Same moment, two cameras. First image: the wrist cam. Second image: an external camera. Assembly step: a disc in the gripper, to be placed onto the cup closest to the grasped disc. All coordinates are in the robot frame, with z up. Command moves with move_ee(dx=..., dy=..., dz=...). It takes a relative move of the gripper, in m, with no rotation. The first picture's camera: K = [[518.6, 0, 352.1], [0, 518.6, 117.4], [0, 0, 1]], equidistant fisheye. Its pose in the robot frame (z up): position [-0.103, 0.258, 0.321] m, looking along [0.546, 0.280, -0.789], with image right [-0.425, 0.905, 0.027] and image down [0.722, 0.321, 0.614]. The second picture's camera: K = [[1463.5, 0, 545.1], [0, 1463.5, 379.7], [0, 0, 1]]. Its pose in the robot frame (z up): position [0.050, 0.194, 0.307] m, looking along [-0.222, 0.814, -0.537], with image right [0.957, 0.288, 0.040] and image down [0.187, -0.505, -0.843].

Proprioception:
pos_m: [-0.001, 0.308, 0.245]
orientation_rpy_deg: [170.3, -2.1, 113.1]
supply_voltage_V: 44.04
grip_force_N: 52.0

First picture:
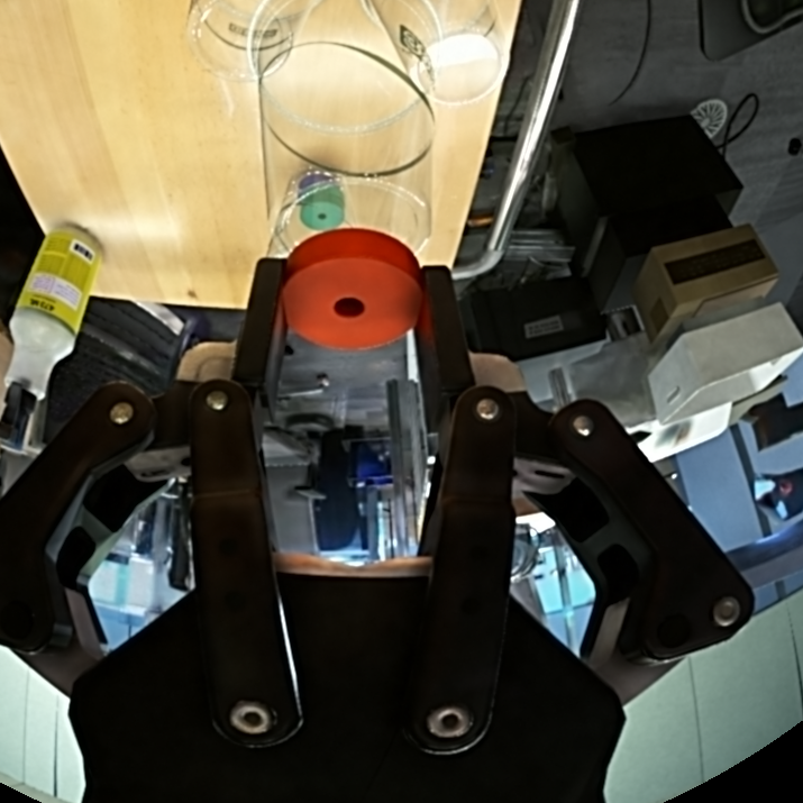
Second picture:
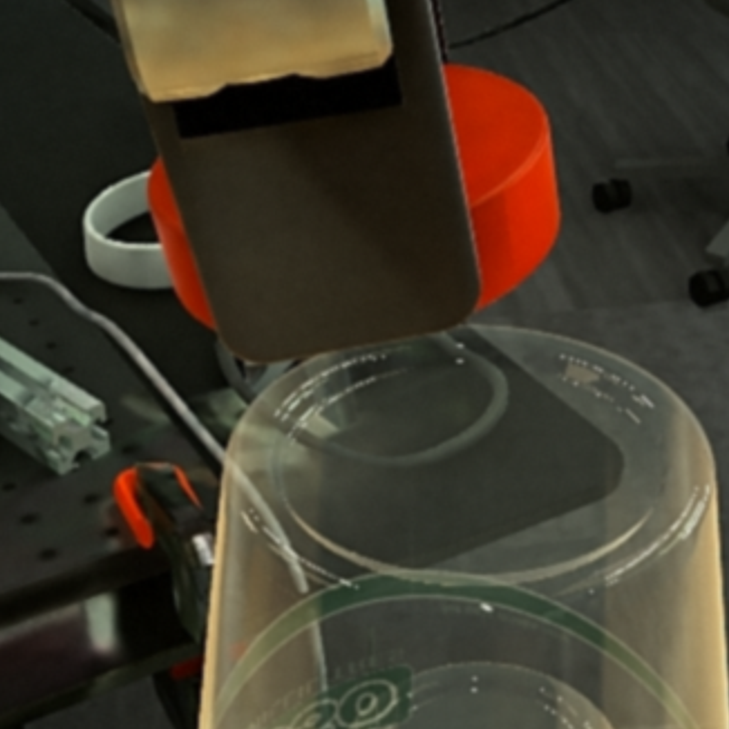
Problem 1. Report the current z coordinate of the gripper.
0.245 m

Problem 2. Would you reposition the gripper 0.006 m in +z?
move_ee(dx=0.000, dy=0.000, dz=0.006)

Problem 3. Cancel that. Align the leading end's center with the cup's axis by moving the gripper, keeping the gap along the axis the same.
move_ee(dx=0.009, dy=0.005, dz=0.000)
